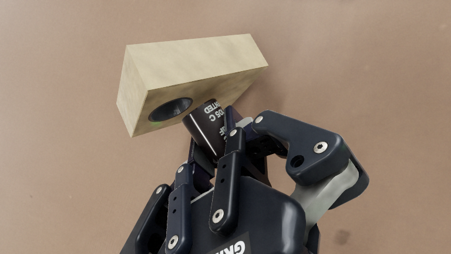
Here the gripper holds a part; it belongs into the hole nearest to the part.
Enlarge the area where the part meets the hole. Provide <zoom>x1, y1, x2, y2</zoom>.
<zoom>120, 60, 250, 190</zoom>
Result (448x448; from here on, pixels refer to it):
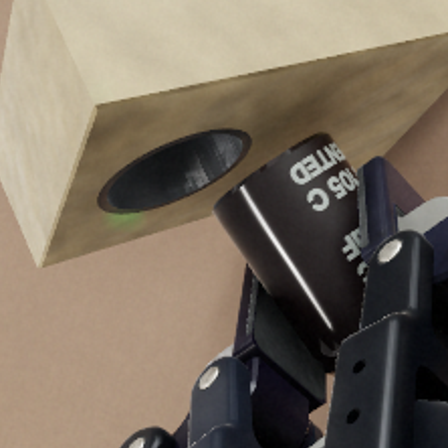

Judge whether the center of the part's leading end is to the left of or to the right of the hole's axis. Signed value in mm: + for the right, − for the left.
18.0

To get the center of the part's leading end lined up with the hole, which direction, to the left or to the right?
left

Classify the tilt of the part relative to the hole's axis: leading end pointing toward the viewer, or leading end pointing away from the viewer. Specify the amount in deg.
toward, 12°

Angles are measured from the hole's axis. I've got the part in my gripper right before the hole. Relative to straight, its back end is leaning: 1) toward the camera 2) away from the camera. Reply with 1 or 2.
2
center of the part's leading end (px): [268, 169]
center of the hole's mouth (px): [176, 173]
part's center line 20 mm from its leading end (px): [321, 246]
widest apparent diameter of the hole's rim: 146 px
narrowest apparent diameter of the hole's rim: 50 px
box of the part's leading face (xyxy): [209, 129, 326, 209]
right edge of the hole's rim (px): [242, 142]
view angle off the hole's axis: 70°
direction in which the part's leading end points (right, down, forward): [-0.57, -0.82, -0.03]
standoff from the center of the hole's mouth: 8.5 mm
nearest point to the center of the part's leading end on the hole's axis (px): [193, 207]
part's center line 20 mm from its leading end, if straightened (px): [309, 251]
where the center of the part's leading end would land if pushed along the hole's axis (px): [251, 135]
